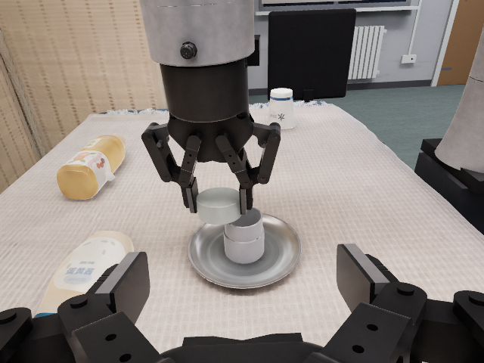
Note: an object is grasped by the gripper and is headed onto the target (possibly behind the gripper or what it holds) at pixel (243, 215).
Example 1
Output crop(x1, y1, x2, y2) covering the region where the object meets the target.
crop(150, 150, 280, 280)
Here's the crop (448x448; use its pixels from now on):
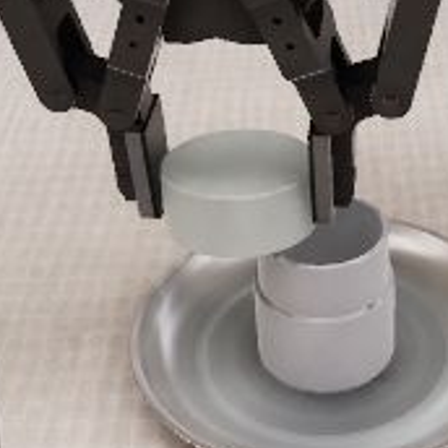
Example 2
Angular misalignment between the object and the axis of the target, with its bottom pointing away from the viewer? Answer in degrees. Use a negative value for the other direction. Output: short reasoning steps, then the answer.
Bottom at x=241, y=218
20 mm back along its center line: x=238, y=165
If it were straight, that would be at x=238, y=169
The difference has a component of 3.6 px away from the viewer
At about 1.64 px/mm, that's 3.6 / 1.64 = 2.2 mm
Its tail end leans asin(2.2 / 20) = 6° that way, so its bottom points toward the viewer
Answer: -6
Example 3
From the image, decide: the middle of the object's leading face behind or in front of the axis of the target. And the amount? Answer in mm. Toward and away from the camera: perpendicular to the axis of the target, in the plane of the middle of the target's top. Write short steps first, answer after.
Bottom at x=241, y=218, target at x=322, y=227
Gap along the axis ≈ 4.0 mm
Pushed straight on, it lands at x=242, y=228
Its miss has a component of 3.7 px away from the viewer
Scale that way ≈ 1.74 px/mm
Offset = 3.7 / 1.74 = 2.1 mm
Answer: 2.1 mm behind
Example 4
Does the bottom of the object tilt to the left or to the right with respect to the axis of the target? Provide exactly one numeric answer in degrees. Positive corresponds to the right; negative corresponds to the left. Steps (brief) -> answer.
Bottom at x=241, y=218
20 mm back along its center line: x=238, y=165
If it were straight, that would be at x=238, y=169
The difference has a component of 0.7 px to the right
At about 3.04 px/mm, that's 0.7 / 3.04 = 0.2 mm
Its tail end leans asin(0.2 / 20) = 1° that way, so its bottom points to the left
Answer: -1
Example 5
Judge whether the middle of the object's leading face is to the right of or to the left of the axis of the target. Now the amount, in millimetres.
26.9 mm left
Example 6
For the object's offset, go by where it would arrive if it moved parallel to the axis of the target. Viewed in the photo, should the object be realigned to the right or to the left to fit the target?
Right
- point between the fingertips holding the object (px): x=240, y=195
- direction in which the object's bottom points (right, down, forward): [0.02, 0.92, 0.40]
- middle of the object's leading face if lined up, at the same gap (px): x=321, y=217
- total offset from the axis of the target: 27.0 mm
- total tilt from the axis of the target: 6°
